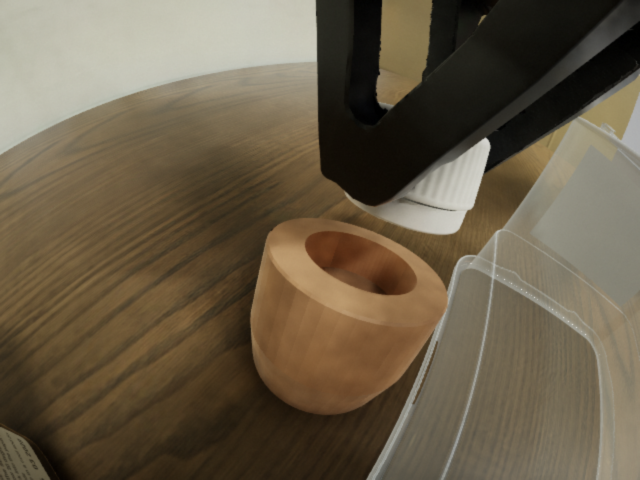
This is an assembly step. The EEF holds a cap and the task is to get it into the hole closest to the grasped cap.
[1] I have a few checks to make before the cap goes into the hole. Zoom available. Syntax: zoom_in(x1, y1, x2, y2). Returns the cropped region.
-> zoom_in(260, 150, 500, 390)
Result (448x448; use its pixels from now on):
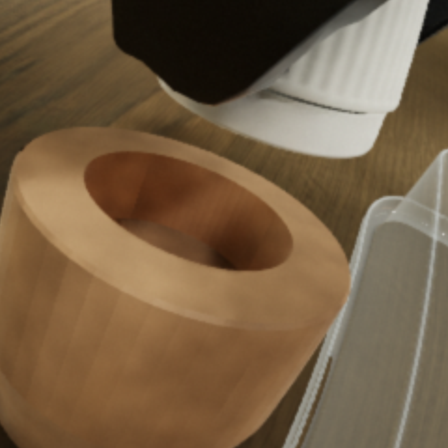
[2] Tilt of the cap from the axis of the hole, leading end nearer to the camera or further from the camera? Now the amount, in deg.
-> further, 7 degrees
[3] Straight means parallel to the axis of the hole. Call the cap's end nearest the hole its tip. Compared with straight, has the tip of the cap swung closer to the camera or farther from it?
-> farther
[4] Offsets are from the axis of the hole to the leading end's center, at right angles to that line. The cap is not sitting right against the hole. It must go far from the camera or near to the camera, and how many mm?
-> Far from the camera, by 1.9 mm.
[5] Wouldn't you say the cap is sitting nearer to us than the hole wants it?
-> Yes
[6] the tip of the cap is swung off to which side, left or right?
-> right
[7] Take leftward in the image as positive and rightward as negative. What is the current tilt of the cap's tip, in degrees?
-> -3°
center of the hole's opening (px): (191, 202)
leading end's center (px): (266, 102)
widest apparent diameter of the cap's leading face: 227 px
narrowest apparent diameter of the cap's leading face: 70 px
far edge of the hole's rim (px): (208, 169)
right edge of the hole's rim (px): (293, 245)
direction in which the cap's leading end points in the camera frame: [-0.19, 0.85, 0.48]
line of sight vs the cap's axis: 73 degrees
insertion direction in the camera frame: [-0.28, 0.88, 0.39]
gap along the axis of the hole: 17.6 mm
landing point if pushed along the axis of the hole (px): (218, 219)
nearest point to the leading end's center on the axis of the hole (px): (236, 87)
